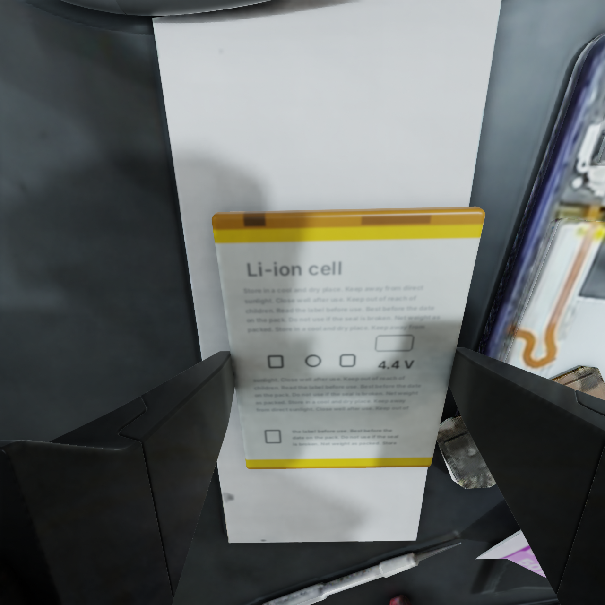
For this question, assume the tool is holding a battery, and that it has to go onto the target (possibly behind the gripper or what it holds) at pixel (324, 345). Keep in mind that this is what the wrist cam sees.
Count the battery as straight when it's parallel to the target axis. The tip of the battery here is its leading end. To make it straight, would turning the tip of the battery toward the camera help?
No
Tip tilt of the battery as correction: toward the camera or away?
As correction, the tip should be tilted 5° away from the camera.
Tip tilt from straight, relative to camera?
5° toward the camera.
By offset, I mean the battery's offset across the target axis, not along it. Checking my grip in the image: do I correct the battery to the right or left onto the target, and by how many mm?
Left, 5 mm
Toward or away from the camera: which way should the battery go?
Away from the camera
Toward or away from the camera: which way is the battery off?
Toward the camera
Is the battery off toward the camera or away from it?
toward
